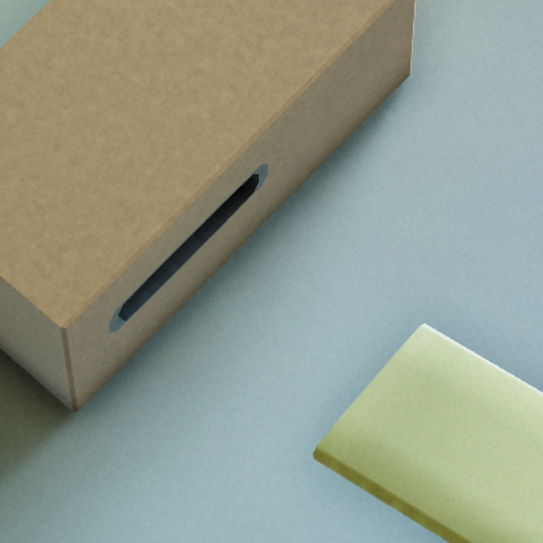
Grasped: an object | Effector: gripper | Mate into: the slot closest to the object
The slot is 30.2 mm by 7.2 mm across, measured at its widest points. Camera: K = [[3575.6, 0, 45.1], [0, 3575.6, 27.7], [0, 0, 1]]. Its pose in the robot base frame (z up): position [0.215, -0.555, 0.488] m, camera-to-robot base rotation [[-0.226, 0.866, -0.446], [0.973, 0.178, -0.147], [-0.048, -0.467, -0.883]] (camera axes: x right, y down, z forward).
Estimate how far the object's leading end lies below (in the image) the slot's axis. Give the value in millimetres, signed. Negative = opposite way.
-1

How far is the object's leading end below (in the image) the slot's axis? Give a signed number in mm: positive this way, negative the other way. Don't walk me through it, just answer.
-1

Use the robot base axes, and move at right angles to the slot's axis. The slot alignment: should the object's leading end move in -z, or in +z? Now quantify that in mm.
-z, 10 mm

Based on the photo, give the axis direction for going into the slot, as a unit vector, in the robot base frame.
[-0.51, -0.86, 0.00]

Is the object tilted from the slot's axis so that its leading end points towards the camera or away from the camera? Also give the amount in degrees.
Away, 9.2°

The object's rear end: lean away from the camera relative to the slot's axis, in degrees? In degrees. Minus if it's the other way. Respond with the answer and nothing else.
-9.2

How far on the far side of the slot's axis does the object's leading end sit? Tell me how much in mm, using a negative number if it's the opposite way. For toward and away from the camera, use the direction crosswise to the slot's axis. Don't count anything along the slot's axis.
-10

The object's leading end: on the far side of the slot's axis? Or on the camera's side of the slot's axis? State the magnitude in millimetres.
Camera's side, 10 mm

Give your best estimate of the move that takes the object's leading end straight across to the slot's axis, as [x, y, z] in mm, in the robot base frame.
[-2.0, 1.2, -10.1]

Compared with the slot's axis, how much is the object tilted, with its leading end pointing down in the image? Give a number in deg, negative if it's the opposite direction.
8.2

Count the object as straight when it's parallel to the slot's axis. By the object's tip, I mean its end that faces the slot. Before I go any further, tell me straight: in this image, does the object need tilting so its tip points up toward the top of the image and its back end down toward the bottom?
Yes

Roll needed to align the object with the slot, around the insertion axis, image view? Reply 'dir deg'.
ccw 5.3
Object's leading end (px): [369, 390]
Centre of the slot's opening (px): [189, 247]
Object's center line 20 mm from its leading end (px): [486, 461]
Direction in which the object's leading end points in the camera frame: [-0.76, -0.43, 0.49]
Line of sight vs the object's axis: 68.0°
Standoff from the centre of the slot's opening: 36 mm
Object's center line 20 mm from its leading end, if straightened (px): [479, 482]
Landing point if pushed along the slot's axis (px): [177, 229]
